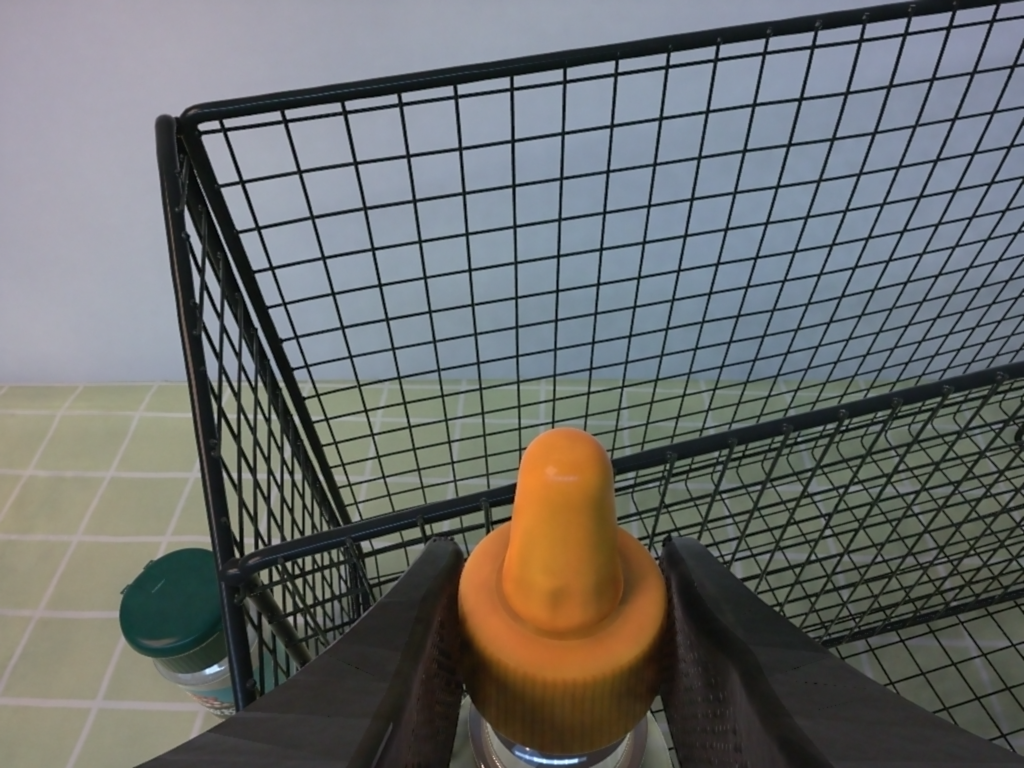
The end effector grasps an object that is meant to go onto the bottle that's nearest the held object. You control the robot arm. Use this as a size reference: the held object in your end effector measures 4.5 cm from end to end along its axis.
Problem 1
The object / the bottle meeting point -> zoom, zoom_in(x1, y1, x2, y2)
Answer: zoom_in(330, 278, 820, 768)
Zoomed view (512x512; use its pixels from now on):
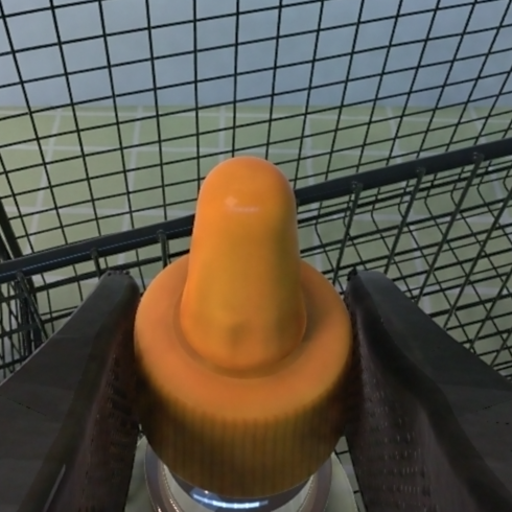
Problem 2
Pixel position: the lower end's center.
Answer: (240, 395)
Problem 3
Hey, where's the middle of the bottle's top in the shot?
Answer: (238, 452)
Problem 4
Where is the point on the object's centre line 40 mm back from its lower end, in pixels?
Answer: (246, 200)
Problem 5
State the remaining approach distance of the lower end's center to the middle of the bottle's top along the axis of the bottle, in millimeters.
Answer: 19 mm
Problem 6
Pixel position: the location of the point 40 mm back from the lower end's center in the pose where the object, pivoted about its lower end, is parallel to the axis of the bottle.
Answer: (247, 263)
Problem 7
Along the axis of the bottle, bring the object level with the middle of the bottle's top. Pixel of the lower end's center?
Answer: (238, 435)
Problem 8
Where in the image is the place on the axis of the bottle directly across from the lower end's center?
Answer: (240, 414)
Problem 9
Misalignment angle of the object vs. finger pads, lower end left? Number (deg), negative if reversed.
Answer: 0
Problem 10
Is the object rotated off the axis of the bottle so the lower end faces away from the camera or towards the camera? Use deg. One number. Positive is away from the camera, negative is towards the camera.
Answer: -13
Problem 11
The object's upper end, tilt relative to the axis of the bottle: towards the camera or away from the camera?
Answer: Away
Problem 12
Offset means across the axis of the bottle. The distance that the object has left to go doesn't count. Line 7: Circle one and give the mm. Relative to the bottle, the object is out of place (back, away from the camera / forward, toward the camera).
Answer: Back, away from the camera, 3 mm
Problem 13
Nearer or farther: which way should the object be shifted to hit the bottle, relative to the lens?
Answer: Nearer
